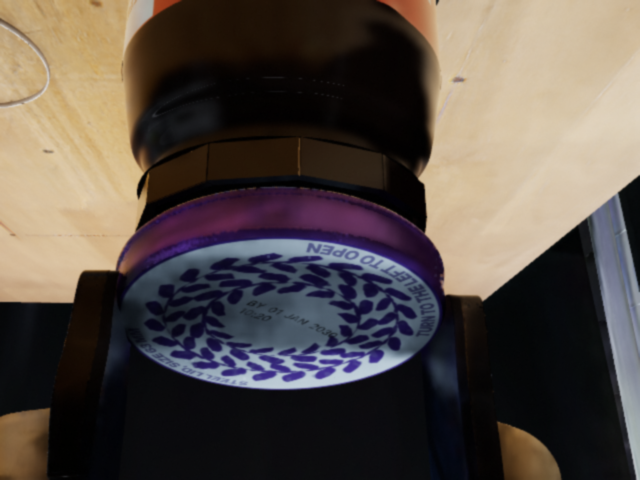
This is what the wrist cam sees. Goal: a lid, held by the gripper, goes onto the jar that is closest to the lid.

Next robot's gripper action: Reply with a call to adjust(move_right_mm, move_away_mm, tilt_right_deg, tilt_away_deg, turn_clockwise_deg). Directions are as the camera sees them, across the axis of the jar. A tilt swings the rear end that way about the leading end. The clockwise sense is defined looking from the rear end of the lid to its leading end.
adjust(0.1, -3.0, 0, 15, 0)
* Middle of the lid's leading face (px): (282, 289)
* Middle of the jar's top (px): (283, 239)
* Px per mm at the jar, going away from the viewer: 1.7
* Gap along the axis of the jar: 10.0 mm
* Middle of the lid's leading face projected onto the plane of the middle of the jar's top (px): (283, 244)
